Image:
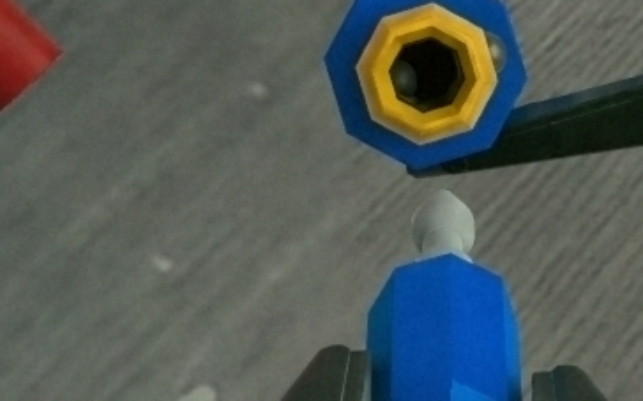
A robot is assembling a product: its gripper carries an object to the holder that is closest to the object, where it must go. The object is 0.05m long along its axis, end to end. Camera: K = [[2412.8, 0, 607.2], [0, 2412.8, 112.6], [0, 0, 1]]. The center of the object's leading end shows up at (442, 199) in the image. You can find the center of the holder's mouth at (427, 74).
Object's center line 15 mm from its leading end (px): (442, 301)
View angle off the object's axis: 27°
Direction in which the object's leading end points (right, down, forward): [-0.06, -0.42, 0.91]
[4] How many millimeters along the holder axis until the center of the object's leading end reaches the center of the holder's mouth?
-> Unclear when looking along the axis: probably 11 to 32 mm. A side view would settle it.
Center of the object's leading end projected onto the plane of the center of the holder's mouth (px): (444, 161)
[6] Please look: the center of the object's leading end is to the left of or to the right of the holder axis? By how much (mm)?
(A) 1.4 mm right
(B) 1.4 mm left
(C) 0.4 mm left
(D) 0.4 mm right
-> A
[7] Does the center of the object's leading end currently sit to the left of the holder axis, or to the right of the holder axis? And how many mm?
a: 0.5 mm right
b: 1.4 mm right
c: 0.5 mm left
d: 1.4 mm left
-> b
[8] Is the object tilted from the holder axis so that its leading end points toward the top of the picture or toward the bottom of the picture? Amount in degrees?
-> 20° up
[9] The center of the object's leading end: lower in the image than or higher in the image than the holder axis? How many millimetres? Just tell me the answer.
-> 7.2 mm lower
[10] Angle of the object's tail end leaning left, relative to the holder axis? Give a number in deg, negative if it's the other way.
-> 0
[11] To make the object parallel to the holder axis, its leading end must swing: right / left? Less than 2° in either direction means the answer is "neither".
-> neither
